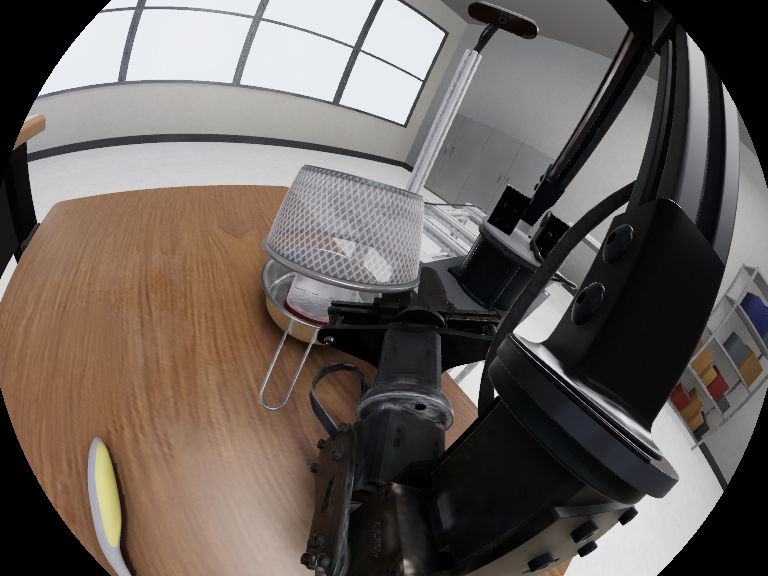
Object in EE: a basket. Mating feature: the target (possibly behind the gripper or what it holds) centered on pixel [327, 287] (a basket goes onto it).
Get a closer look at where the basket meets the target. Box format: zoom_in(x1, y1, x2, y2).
zoom_in(270, 140, 500, 370)
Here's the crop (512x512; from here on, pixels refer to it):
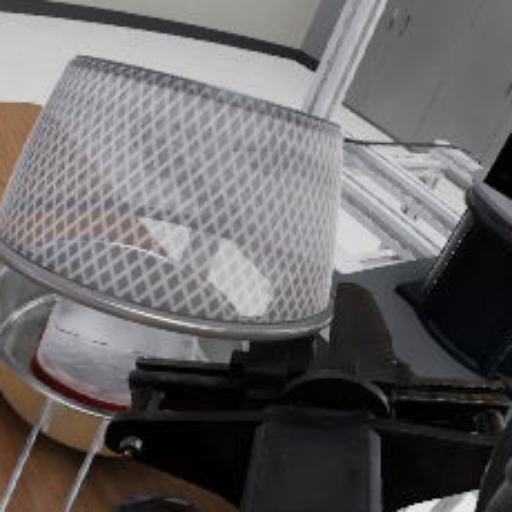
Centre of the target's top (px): [126, 328]
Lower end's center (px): [161, 262]
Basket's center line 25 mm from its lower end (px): [182, 185]
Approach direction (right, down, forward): [-0.36, 0.75, 0.56]
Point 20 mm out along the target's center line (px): [141, 282]
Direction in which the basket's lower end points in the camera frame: [-0.28, 0.90, 0.34]
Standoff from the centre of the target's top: 32.2 mm
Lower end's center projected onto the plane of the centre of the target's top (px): [136, 339]
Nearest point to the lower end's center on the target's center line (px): [151, 251]
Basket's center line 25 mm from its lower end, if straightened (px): [186, 193]

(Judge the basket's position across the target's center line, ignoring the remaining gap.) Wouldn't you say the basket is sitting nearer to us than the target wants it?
Yes

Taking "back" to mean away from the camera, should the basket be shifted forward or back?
back

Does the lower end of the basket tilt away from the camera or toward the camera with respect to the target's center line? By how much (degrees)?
15° toward

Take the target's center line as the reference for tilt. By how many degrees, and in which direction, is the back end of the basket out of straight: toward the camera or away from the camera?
15°, away from the camera

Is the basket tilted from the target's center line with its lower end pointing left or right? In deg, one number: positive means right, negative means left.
4

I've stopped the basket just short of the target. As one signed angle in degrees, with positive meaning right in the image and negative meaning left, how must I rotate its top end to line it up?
4°
